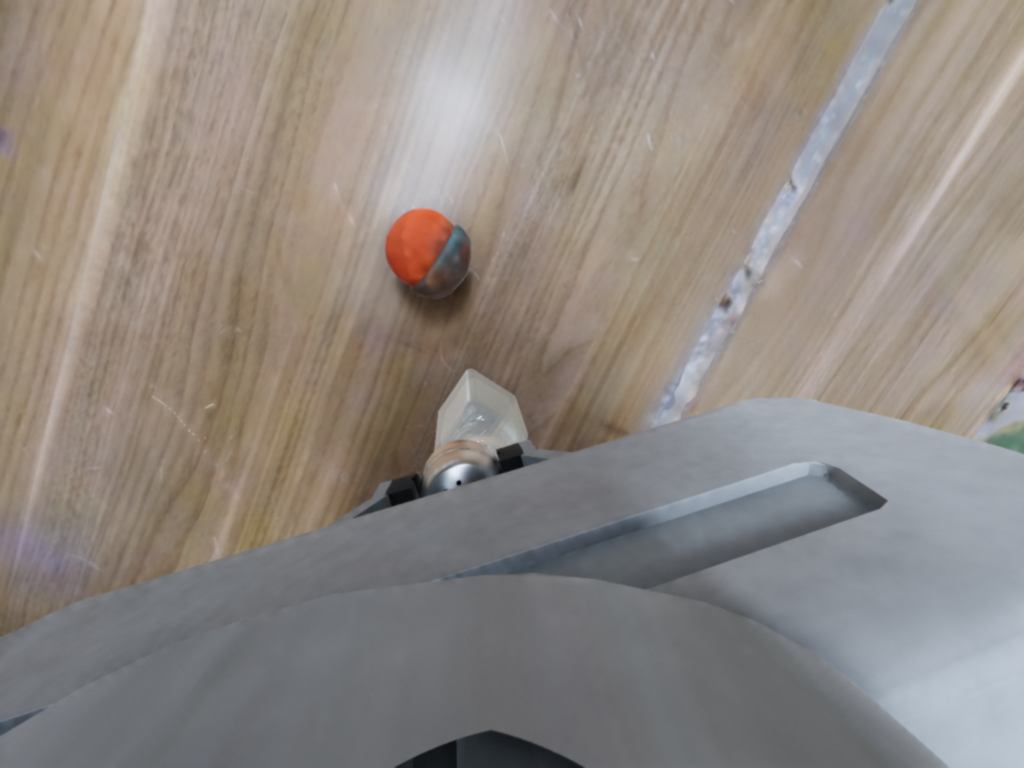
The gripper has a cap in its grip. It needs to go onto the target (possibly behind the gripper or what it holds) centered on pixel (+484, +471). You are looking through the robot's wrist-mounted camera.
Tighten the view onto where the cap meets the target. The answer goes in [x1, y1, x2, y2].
[360, 360, 560, 560]
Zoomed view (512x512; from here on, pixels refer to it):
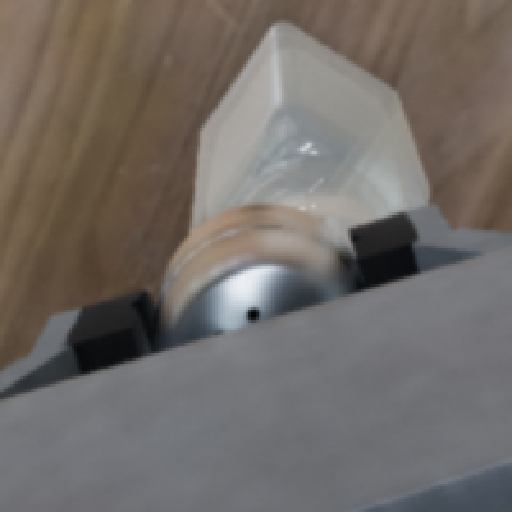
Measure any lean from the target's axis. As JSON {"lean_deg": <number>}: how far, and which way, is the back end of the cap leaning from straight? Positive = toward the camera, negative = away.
{"lean_deg": 7}
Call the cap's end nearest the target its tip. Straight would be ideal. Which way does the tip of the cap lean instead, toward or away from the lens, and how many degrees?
Away from the lens, 7°
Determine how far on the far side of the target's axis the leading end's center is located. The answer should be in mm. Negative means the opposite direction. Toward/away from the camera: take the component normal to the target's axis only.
-0.6
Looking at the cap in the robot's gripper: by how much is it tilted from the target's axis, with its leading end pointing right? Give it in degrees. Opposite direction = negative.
-1
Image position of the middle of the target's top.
(319, 285)
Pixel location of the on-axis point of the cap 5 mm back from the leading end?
(263, 314)
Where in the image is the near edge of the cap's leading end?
(257, 203)
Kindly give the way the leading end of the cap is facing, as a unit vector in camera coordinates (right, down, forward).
[-0.14, -0.12, 0.98]
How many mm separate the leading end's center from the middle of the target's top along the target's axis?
5.0 mm
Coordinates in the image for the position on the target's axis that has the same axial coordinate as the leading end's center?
(321, 300)
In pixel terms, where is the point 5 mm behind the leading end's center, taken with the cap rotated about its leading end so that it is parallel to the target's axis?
(263, 317)
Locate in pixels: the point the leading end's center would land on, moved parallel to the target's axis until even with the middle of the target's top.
(263, 286)
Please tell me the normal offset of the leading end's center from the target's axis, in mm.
9.3 mm
